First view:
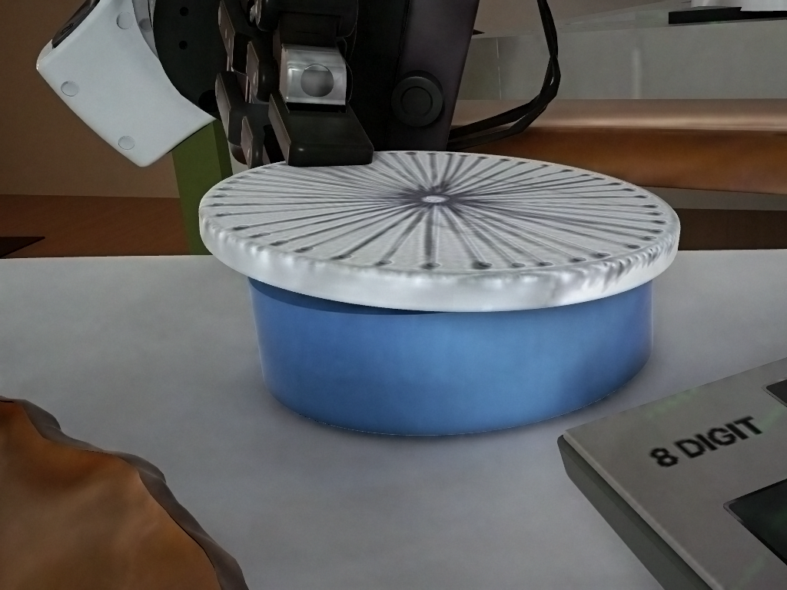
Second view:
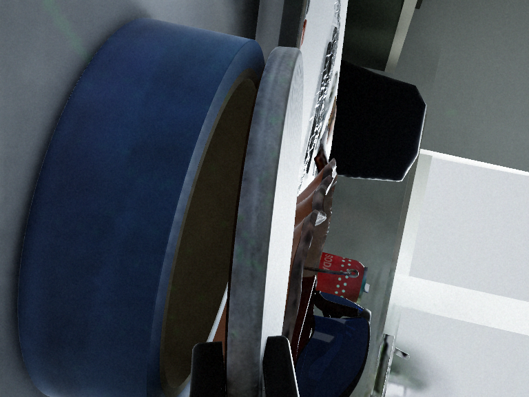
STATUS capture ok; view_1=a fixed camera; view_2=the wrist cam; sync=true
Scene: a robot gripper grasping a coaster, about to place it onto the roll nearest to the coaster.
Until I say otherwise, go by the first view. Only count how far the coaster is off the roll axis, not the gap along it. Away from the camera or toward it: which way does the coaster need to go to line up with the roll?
away
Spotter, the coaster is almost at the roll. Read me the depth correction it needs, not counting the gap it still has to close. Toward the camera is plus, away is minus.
-16.1 mm
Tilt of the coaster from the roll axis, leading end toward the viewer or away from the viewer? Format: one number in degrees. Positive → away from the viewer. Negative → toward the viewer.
+2
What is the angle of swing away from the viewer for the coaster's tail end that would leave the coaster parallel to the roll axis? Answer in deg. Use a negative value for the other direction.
+2
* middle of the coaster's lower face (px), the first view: [436, 231]
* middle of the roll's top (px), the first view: [446, 245]
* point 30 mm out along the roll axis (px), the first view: [435, 121]
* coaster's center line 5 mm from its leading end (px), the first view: [437, 210]
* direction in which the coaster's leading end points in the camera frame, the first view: [-0.02, 0.93, 0.35]
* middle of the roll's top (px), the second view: [218, 232]
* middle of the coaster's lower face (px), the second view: [257, 235]
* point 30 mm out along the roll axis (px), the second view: [334, 260]
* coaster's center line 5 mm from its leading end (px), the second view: [275, 237]
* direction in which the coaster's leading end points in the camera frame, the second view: [-0.99, -0.10, 0.10]
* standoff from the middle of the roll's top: 7.9 mm
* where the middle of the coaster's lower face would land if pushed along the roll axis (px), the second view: [230, 228]
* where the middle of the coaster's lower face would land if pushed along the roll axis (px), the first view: [439, 265]
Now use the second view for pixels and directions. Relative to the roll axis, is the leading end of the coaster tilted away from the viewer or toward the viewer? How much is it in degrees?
0 degrees
